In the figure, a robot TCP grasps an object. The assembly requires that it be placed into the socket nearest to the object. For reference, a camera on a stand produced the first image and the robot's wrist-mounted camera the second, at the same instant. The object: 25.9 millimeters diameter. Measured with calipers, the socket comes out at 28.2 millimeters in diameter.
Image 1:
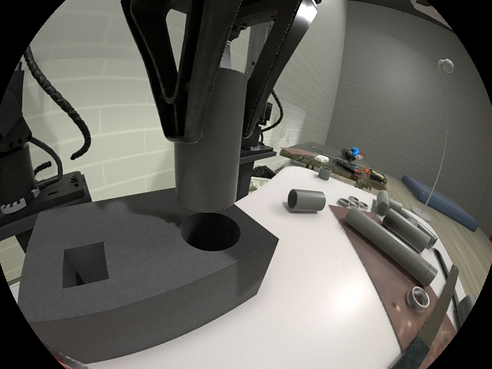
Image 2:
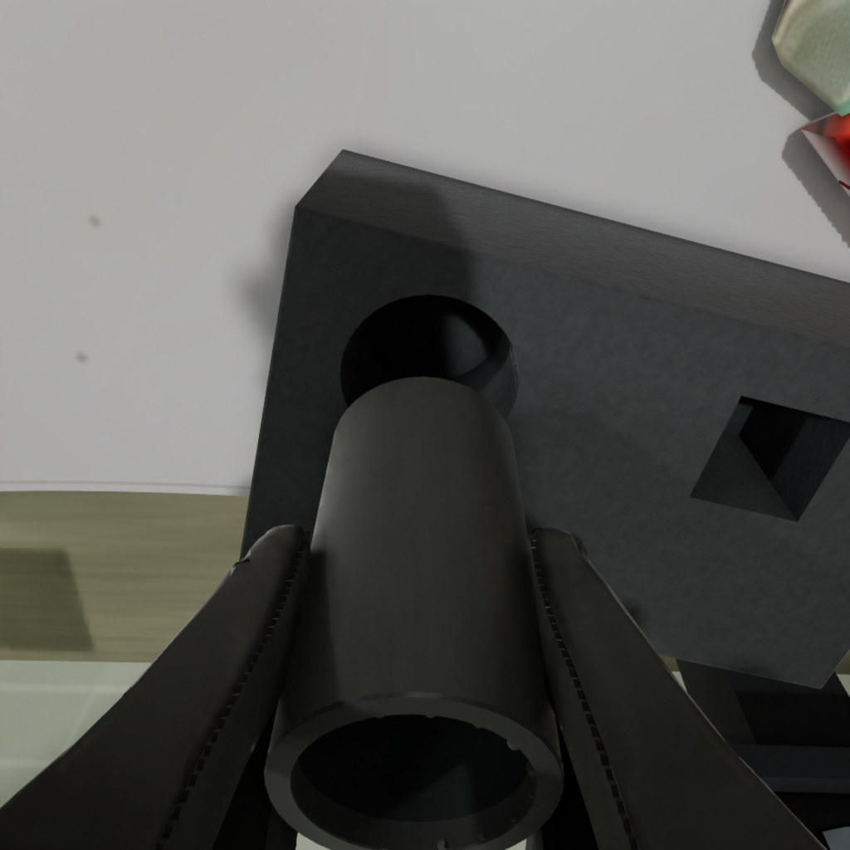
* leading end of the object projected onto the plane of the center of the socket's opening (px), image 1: [204, 223]
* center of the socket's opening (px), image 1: [210, 229]
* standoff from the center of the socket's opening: 14.7 mm
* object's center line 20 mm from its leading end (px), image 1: [207, 151]
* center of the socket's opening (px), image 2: [429, 380]

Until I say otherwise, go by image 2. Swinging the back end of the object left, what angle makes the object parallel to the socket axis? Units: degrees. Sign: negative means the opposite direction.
1
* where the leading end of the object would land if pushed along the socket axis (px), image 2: [426, 406]
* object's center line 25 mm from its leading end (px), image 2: [419, 580]
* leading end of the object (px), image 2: [422, 454]

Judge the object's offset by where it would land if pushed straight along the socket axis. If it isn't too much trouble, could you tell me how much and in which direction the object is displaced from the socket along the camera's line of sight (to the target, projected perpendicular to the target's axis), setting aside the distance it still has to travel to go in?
4.7 mm away from the camera

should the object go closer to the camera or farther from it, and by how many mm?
closer to the camera, 4.7 mm

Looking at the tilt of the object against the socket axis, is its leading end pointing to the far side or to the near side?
near side

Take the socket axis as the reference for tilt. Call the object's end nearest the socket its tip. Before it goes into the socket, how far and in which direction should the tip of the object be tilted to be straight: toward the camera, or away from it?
4° away from the camera
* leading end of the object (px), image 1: [206, 197]
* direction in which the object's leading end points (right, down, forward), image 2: [0.01, -0.55, 0.84]
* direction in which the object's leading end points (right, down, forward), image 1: [-0.10, 0.92, 0.38]

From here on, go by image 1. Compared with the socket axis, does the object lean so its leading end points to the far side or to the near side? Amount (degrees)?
near side, 2 deg
